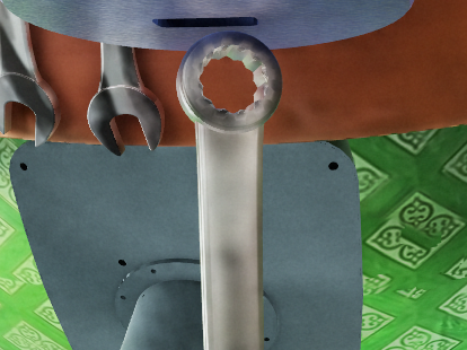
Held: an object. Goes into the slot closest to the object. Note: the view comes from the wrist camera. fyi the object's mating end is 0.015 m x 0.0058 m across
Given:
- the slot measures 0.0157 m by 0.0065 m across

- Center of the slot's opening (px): (205, 22)
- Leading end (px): (229, 33)
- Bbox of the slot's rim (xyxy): [148, 16, 259, 27]
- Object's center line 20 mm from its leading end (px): (230, 170)
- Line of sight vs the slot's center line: 78 deg
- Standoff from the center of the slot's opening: 1.7 mm
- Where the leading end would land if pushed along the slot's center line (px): (229, 22)

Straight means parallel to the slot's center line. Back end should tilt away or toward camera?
away

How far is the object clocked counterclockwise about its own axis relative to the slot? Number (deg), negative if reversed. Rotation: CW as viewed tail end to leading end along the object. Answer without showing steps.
-19

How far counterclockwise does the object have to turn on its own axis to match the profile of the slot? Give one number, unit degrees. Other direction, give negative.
19
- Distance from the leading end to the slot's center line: 3.5 mm
